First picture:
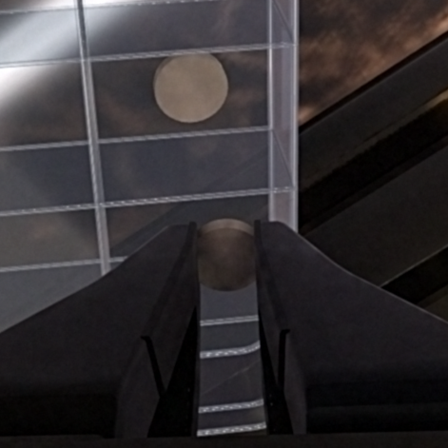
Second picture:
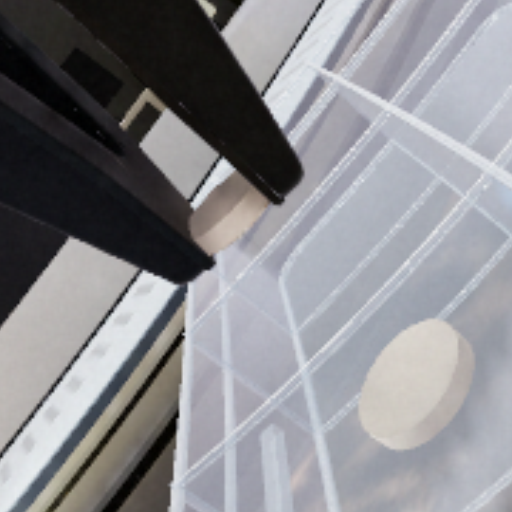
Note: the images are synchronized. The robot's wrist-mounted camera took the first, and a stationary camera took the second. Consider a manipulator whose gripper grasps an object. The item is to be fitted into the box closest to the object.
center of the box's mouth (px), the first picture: (199, 262)
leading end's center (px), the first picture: (226, 246)
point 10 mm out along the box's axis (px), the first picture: (206, 302)
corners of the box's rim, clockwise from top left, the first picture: (99, 207), (292, 190), (292, 312), (111, 330)
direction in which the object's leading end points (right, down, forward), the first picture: [-0.01, -0.44, 0.90]
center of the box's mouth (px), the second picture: (273, 194)
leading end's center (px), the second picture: (244, 224)
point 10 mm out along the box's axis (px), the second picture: (207, 138)
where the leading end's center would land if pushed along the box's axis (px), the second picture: (252, 230)
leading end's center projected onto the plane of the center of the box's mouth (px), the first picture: (225, 241)
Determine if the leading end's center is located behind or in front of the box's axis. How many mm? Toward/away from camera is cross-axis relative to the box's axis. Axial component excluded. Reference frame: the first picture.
in front, 3.0 mm
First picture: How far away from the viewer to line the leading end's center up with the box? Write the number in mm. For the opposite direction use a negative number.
3.0
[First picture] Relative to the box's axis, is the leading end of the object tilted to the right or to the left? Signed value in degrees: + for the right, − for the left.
6
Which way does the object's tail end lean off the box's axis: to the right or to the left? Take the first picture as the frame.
left
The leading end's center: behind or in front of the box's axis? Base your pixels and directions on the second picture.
in front
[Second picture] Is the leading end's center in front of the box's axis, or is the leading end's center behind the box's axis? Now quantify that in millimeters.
in front, 2.8 mm
